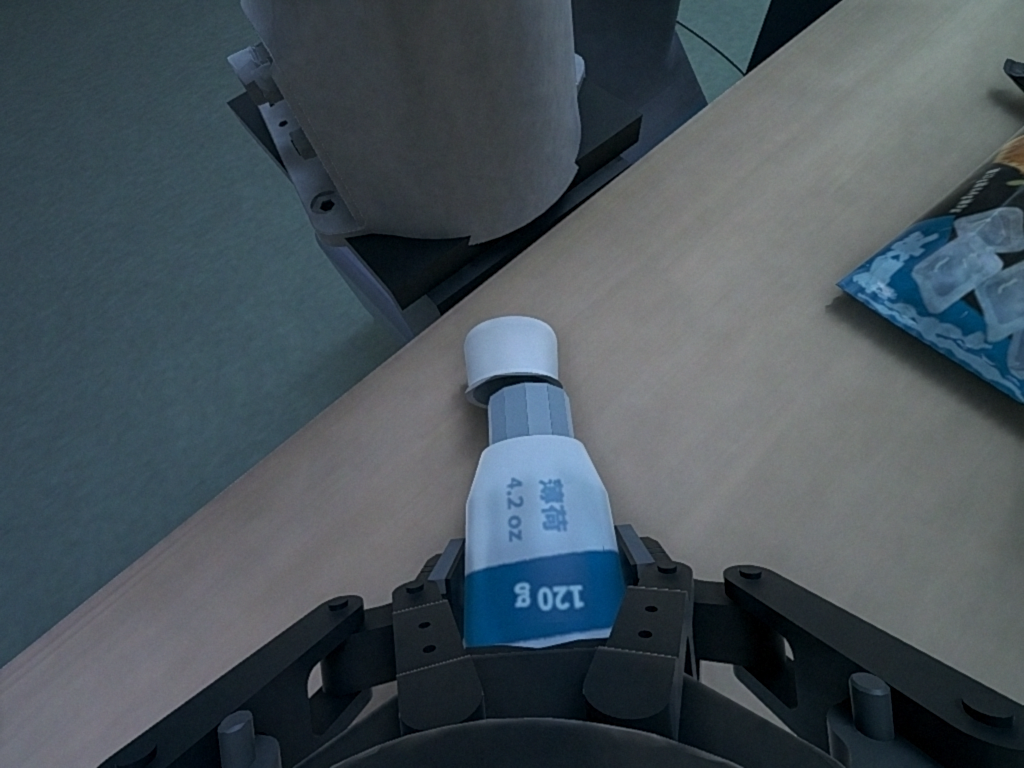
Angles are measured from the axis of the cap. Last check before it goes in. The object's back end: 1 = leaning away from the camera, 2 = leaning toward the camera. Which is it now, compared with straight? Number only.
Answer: 2

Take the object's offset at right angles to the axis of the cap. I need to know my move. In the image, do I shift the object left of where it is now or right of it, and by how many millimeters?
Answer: Left of it, 5 mm

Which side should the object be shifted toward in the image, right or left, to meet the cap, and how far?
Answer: Left, 5 mm
